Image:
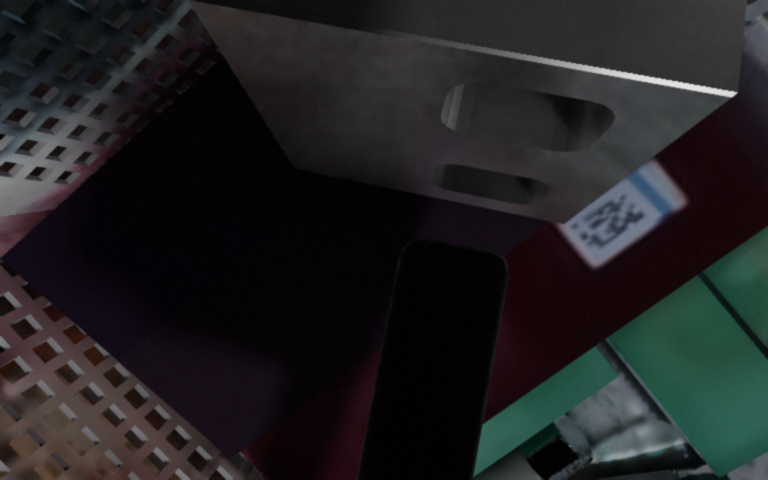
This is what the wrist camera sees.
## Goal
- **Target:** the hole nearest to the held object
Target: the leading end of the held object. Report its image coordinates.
(455, 246)

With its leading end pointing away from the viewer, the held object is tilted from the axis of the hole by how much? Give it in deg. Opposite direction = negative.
-0.5

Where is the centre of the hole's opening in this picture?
(487, 185)

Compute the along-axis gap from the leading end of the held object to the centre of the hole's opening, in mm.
13.7

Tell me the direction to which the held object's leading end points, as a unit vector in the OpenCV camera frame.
[0.21, -0.96, 0.19]

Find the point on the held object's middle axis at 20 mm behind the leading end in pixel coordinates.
(438, 336)

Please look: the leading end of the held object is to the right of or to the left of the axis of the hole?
left

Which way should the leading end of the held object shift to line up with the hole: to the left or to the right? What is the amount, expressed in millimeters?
4.2 mm right

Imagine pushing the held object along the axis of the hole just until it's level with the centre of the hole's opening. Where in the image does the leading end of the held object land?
(467, 189)

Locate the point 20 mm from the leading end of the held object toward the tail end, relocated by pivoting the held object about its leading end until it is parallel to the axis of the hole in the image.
(437, 335)

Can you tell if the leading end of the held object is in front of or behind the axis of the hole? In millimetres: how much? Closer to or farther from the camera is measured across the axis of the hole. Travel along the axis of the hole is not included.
5.0 mm behind

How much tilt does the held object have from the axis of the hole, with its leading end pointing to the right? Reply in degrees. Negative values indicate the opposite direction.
-1.0

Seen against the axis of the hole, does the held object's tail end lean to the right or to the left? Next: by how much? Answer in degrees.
1.0 degrees right

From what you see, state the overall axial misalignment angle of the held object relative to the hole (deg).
1.1
